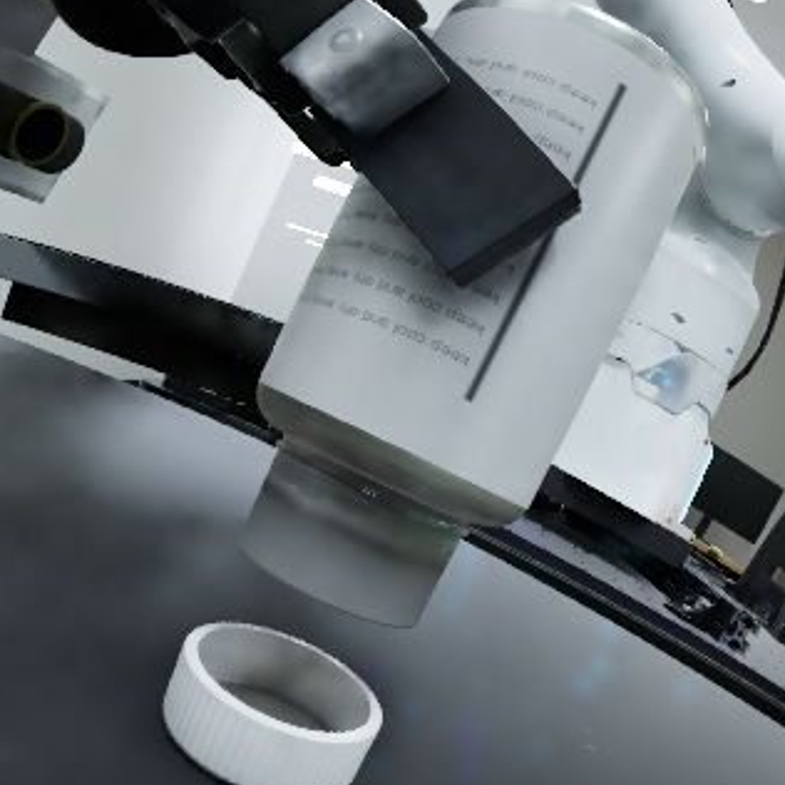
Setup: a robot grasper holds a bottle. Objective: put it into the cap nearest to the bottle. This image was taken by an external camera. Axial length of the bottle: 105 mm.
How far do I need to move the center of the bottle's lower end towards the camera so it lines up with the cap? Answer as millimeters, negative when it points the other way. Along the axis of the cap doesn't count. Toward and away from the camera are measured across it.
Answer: 0.7
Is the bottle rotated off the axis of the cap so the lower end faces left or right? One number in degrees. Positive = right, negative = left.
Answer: -1
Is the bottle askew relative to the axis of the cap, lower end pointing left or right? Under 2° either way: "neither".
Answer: neither
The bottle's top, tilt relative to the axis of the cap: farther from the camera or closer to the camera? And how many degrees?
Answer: 4° farther
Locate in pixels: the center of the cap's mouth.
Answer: [285, 676]
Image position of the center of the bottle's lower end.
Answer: [328, 579]
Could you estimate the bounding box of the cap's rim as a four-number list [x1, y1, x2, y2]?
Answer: [197, 627, 371, 732]
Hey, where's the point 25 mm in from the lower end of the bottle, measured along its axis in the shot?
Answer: [390, 451]
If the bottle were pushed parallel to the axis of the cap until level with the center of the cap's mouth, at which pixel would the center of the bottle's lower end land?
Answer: [285, 674]
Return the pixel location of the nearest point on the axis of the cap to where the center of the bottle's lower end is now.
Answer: [329, 580]
